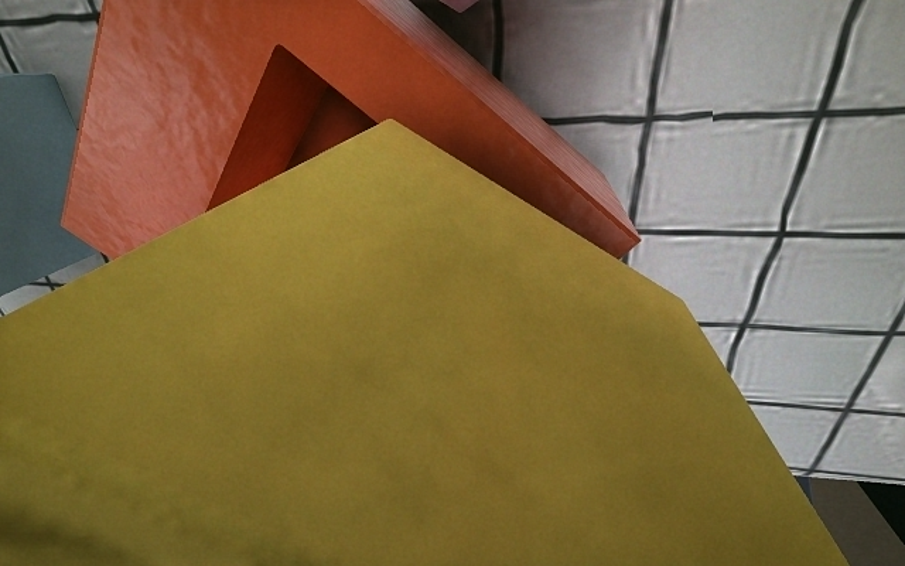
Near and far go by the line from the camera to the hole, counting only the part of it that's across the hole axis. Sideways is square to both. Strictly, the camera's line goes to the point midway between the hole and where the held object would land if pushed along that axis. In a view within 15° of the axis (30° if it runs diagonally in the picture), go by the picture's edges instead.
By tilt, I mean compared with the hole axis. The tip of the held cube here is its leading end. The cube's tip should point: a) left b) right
b
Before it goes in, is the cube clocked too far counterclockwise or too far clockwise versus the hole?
counterclockwise
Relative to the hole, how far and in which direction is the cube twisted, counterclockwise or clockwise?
It's twisted 7.4° counterclockwise.
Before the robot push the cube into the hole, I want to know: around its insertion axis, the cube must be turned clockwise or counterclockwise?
Clockwise
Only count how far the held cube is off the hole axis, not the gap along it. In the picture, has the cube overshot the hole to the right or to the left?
It has overshot to the right.
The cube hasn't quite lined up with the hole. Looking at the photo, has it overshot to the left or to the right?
It has overshot to the right.
